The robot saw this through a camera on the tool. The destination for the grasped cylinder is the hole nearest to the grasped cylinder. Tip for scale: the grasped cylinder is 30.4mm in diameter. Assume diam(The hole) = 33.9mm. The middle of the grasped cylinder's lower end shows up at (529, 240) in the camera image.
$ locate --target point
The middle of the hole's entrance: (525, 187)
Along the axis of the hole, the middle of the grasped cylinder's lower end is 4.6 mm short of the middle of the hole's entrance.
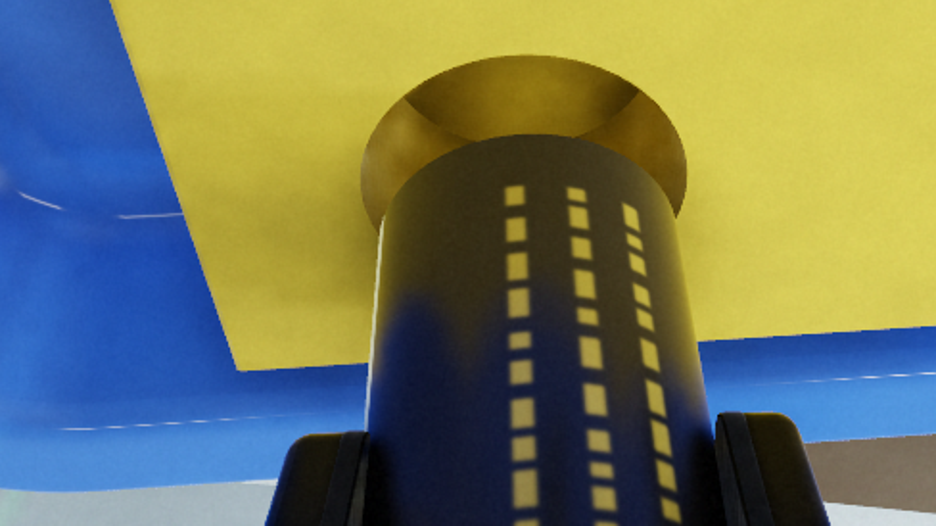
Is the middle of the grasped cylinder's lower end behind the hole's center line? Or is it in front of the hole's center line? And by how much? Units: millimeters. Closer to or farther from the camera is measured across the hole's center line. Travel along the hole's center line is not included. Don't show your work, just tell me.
3.2 mm behind
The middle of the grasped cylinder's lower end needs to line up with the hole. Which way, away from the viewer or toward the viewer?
toward
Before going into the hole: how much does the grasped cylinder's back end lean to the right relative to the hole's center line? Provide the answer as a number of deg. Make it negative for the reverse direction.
+0.5
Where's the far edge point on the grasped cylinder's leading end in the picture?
(532, 335)
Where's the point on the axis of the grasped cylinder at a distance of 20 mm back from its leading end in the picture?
(536, 396)
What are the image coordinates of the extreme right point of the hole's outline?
(687, 181)
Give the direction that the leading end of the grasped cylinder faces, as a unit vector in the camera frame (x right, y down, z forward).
[-0.08, -0.67, 0.73]
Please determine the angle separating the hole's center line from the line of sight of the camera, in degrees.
42.2
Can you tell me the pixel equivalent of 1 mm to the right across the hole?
9.6
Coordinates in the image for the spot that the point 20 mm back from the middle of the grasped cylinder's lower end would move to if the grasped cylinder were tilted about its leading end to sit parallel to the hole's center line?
(534, 395)
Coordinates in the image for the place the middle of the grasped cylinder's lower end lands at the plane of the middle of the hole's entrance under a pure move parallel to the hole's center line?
(528, 209)
